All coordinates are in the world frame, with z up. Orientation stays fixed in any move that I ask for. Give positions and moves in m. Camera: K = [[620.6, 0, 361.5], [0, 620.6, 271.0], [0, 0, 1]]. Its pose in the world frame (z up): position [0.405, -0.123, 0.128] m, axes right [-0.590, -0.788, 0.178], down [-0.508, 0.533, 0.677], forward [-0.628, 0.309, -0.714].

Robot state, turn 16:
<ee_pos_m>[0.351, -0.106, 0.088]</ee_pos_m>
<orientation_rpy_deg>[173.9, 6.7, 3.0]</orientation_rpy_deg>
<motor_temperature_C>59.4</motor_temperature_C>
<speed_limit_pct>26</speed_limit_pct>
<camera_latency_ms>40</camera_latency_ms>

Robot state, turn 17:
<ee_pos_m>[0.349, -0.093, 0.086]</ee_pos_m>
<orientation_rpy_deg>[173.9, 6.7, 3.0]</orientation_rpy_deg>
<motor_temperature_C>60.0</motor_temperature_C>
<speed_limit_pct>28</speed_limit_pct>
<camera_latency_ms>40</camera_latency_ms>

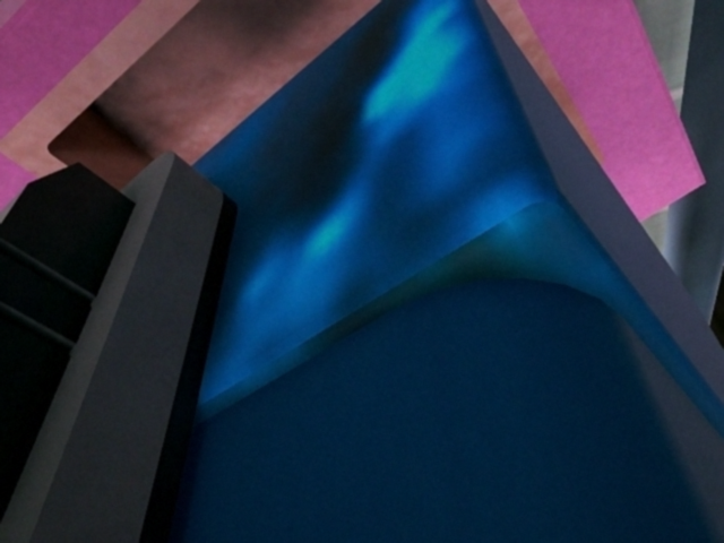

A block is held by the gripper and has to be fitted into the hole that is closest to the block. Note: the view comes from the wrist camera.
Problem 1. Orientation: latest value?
[173.9, 6.7, 3.0]
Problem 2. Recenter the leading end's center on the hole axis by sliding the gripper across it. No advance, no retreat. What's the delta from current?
[0.003, 0.001, 0.000]
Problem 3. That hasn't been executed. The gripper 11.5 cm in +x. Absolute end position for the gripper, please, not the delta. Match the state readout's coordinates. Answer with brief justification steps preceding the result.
Now at [0.349, -0.093, 0.086]
Move by [0.115, 0.000, 0.000]
x: 0.349 + 0.115 = 0.464
y: -0.093 + 0.000 = -0.093
z: 0.086 + 0.000 = 0.086
Final answer: [0.464, -0.093, 0.086]
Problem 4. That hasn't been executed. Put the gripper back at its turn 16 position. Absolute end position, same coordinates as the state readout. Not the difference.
[0.351, -0.106, 0.088]
